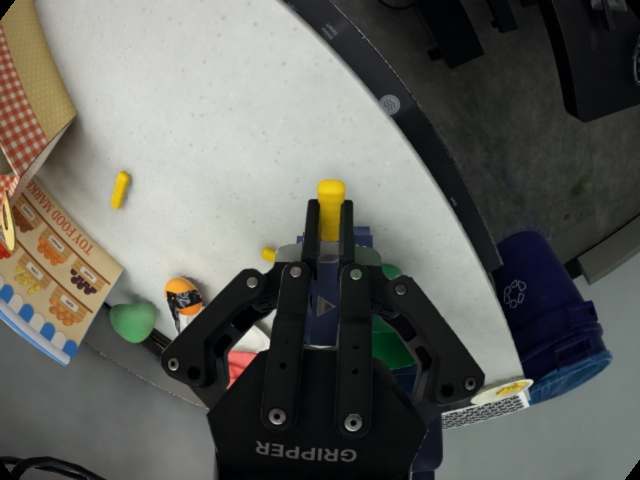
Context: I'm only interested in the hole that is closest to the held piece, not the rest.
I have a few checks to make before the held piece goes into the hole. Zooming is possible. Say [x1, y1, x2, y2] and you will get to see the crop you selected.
[270, 180, 380, 290]
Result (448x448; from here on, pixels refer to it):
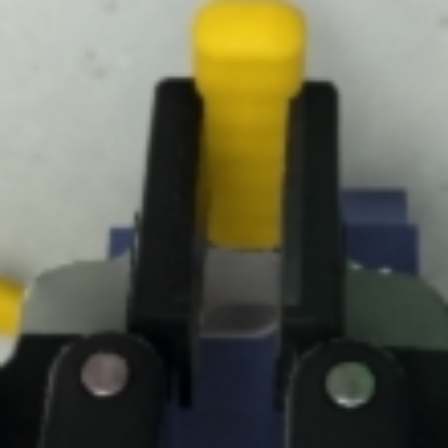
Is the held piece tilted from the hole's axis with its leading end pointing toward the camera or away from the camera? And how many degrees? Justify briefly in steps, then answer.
Leading end at [246, 231]
30 mm back along its center line: [249, 99]
If it were straight, that would be at [219, 146]
The difference has a component of 37.2 px away from the camera
At about 7.05 px/mm, that's 37.2 / 7.05 = 5.3 mm
Its back end leans asin(5.3 / 30) = 10° that way, so its leading end points toward the camera
=> toward, 10 deg
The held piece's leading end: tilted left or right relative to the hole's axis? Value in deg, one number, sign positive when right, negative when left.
-11
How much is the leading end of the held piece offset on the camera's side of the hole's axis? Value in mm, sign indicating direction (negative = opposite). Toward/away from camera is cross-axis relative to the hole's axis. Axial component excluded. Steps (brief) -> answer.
Leading end at [246, 231], hole at [228, 291]
Gap along the axis ≈ 3.7 mm
Pushed straight in, it lands at [249, 239]
Its miss has a component of 41.7 px away from the camera
Scale that way ≈ 6.19 px/mm
Offset = 41.7 / 6.19 = 6.7 mm
=> -6.7
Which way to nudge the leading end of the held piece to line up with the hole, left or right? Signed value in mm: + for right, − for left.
-5.7
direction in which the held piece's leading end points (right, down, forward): [0.02, 0.55, 0.84]
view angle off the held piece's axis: 34 deg
